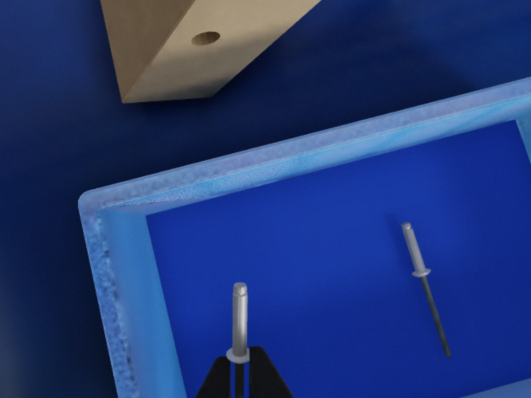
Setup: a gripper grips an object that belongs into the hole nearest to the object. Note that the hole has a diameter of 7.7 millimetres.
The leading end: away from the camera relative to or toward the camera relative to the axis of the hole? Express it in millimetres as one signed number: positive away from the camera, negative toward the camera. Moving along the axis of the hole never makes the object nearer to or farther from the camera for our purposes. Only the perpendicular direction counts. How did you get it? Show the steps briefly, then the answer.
Leading end at [240, 282], hole at [205, 38]
Gap along the axis ≈ 60.2 mm
Pushed straight in, it lands at [180, 30]
Its miss has a component of 13.4 px toward the camera
Scale that way ≈ 1.76 px/mm
Offset = 13.4 / 1.76 = 7.6 mm
So: -7.6
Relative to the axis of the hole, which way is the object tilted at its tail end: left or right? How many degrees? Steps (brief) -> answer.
Leading end at [240, 282]
20 mm back along its center line: [239, 364]
If it were straight, that would be at [262, 375]
The difference has a component of 20.8 px left
At about 4.53 px/mm, that's 20.8 / 4.53 = 4.6 mm
Its tail end leans asin(4.6 / 20) = 13° that way, so its leading end points right
So: left, 13 degrees
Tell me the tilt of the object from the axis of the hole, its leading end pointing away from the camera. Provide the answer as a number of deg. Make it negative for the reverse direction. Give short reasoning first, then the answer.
If it were straight, the object would be seen about 96° from end-on
It's seen about 114° from end-on
Its tail end leans 114 - 96 = 18° away from the camera, so its leading end points toward the camera
So: -18
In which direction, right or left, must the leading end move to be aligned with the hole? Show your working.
Leading end at [240, 282], hole at [205, 38]
Gap along the axis ≈ 60.2 mm
Pushed straight in, it lands at [180, 30]
Its miss has a component of 22.3 px left
Scale that way ≈ 4.06 px/mm
Offset = 22.3 / 4.06 = 5.5 mm
So: right
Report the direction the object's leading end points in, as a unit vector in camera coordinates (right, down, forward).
[0.01, -0.98, -0.17]
